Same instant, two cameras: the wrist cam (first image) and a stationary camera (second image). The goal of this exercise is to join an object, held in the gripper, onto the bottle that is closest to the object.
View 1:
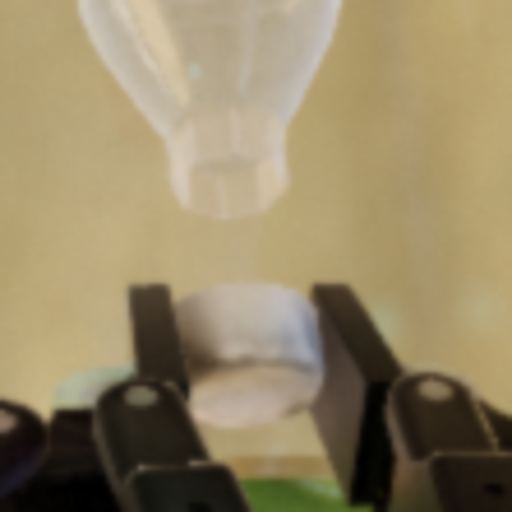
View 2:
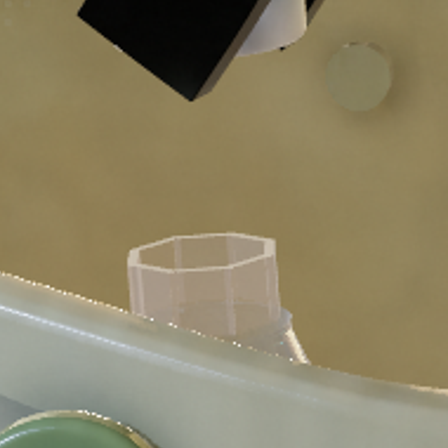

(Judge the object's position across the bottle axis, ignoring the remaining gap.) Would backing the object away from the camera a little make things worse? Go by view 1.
No

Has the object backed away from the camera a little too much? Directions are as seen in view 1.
No

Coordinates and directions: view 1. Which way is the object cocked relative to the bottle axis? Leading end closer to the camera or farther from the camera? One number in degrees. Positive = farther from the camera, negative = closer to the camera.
1
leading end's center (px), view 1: (238, 322)
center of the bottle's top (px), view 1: (229, 186)
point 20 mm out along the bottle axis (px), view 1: (236, 275)
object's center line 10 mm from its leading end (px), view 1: (242, 374)
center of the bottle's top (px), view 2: (201, 252)
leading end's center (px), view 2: (209, 40)
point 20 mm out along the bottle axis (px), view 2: (190, 119)
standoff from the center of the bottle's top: 32 mm
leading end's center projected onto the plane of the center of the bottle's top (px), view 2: (226, 251)
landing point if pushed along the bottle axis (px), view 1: (226, 174)
